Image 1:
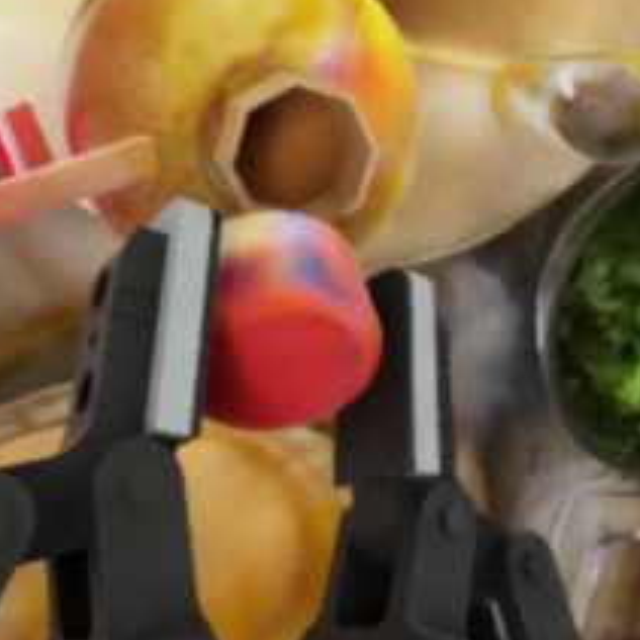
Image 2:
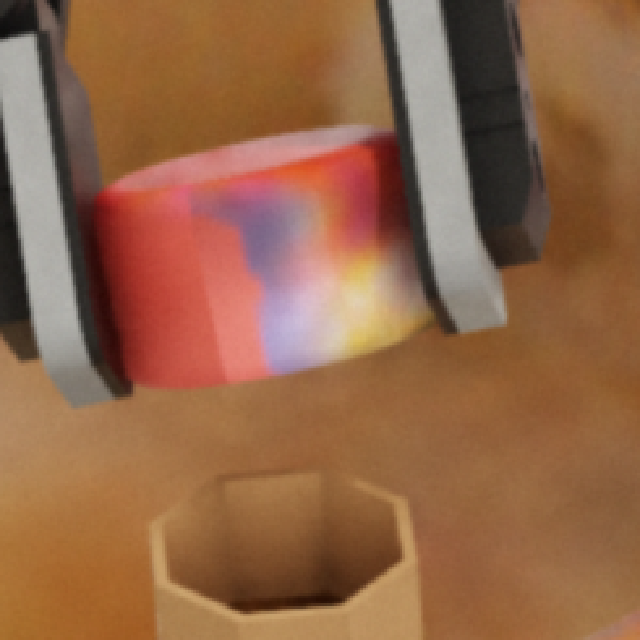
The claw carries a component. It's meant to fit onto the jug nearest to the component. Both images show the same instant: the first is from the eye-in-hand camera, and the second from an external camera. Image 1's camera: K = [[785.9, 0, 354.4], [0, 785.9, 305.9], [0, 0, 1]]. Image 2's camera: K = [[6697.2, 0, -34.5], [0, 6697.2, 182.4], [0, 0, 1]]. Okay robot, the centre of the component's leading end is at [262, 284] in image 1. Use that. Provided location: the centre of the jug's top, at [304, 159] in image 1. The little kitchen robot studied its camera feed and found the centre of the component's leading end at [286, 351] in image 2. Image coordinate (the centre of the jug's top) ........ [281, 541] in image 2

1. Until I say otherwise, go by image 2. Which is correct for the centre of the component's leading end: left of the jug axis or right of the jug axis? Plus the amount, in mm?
Right, 1.9 mm

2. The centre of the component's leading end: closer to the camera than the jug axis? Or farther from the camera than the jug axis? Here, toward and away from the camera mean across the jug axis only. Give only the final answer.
Farther

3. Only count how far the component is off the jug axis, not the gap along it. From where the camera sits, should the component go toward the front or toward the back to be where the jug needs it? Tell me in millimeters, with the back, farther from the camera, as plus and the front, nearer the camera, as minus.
-23.9 mm

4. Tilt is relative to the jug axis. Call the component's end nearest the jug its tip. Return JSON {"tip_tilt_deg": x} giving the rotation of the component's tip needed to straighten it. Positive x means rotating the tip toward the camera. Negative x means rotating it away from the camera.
{"tip_tilt_deg": -24.7}

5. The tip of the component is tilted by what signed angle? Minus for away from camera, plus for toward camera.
+24.7°

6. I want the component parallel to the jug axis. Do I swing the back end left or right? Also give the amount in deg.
Right, 8.7 degrees

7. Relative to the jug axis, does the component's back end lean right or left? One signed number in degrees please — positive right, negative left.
-8.7
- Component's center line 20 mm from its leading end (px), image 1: [281, 364]
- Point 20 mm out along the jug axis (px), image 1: [330, 174]
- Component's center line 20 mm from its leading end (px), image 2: [248, 174]
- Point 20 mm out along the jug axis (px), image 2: [271, 386]
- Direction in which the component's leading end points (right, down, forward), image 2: [0.22, 0.97, 0.11]
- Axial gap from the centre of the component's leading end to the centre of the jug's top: 8.8 mm
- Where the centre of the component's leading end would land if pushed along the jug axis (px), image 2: [290, 417]
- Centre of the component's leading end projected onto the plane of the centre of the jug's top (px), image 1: [255, 272]
